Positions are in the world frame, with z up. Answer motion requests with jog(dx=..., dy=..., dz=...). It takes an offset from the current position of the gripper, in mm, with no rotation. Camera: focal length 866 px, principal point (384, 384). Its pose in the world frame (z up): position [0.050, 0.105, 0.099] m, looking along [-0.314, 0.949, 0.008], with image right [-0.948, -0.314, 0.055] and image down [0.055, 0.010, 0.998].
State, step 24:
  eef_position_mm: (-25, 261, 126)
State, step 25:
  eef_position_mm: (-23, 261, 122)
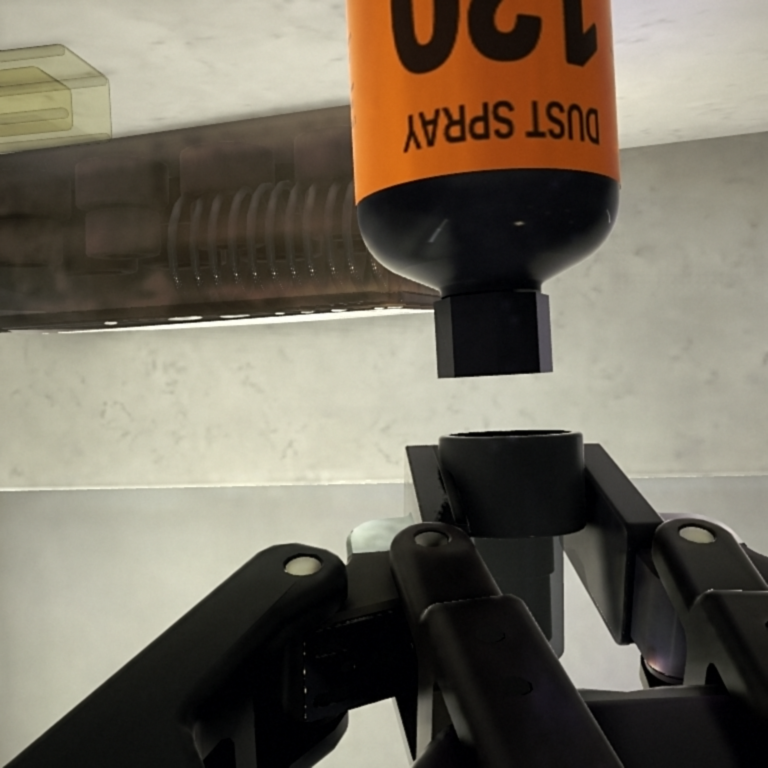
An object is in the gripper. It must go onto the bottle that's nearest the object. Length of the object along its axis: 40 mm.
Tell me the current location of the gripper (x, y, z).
(-23, 261, 122)
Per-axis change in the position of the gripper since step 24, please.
(2, 0, -4)
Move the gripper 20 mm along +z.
jog(dx=0, dy=0, dz=20)
